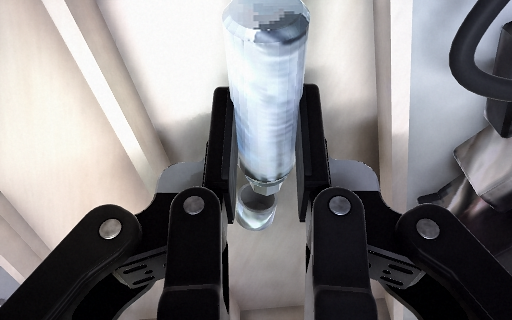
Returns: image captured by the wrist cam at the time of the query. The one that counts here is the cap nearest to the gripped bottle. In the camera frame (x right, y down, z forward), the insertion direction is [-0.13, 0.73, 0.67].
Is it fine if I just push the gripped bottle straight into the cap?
No. Tilt the gripped bottle's tail end 7 deg to the right and 13 deg away from the viewer, pivoting on its leading end. Move the gripped bottle 2.1 mm to the left and 3.0 mm away from the viewer. Then push it straight in.
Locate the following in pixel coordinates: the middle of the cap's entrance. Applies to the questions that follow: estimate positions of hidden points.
[257, 197]
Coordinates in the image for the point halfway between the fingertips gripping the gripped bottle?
[266, 106]
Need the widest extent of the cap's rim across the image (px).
35
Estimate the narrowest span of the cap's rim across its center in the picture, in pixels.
26
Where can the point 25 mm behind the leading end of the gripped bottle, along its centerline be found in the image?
[266, 142]
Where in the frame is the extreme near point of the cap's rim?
[254, 210]
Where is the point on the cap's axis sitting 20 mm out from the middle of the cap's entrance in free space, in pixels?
[264, 163]
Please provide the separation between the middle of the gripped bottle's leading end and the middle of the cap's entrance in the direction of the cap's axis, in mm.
13.4
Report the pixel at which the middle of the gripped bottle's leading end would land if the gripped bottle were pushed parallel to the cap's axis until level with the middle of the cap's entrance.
[261, 203]
